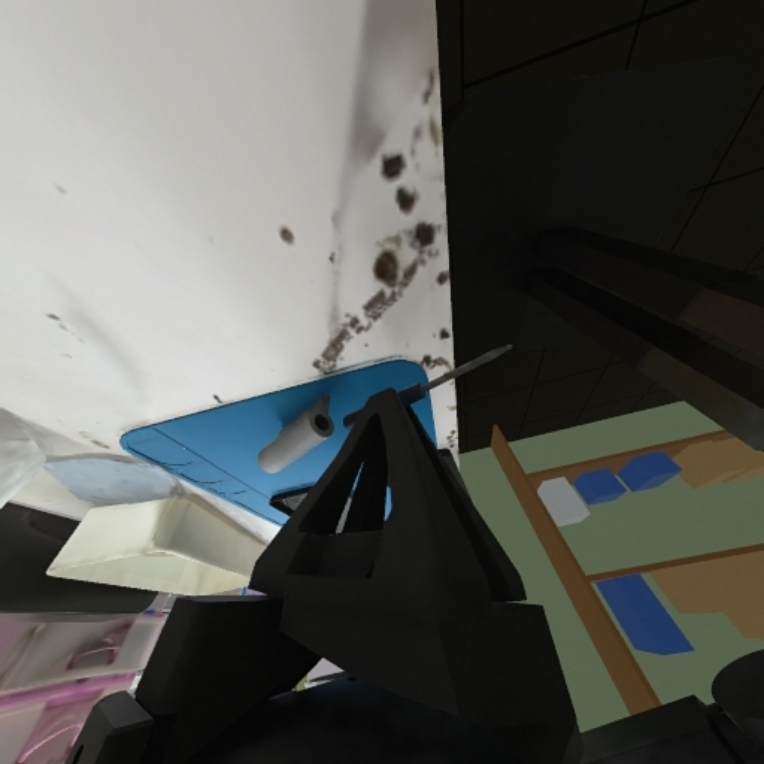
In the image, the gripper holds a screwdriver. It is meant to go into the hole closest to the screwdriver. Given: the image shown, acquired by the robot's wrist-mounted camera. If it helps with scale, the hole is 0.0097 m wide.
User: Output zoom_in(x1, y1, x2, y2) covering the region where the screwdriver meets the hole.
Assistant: zoom_in(250, 340, 400, 490)
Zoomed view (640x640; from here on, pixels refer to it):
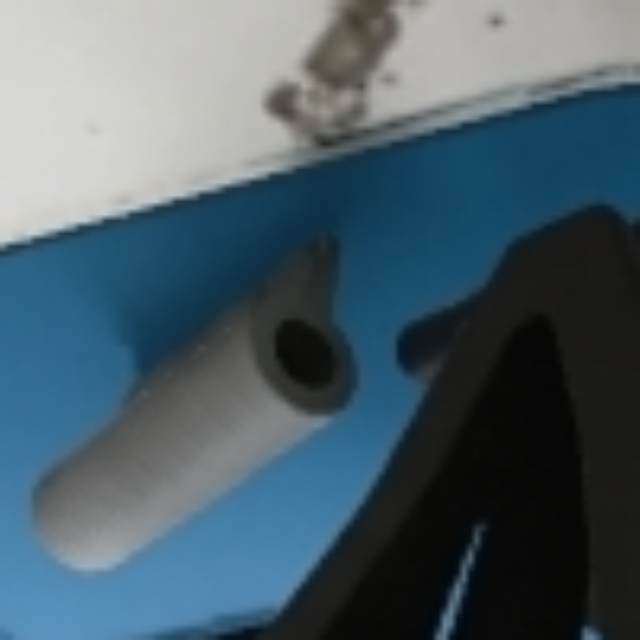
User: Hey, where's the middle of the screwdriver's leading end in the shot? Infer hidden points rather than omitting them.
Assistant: (414, 356)
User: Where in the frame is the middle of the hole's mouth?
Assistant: (305, 353)
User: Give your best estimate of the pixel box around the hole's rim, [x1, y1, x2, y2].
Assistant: [273, 318, 336, 389]
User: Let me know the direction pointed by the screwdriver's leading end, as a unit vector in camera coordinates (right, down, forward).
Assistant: [-0.79, 0.40, 0.46]
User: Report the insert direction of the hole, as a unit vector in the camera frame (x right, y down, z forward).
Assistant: [-0.75, 0.54, 0.38]
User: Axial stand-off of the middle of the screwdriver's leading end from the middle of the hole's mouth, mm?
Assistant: 8.3 mm
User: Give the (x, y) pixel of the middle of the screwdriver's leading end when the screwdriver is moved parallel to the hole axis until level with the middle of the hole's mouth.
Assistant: (370, 386)
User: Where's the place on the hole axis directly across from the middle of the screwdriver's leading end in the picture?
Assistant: (350, 320)
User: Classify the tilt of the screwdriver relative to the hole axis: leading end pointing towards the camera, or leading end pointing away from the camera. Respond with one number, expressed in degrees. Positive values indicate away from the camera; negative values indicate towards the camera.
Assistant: 5
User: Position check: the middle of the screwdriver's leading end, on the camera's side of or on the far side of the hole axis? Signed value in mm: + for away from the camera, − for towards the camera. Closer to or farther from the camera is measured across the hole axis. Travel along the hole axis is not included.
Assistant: 6.6
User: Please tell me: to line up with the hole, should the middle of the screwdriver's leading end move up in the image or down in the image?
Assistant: Up
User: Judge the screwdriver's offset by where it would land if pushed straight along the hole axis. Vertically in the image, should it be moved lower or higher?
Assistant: Higher
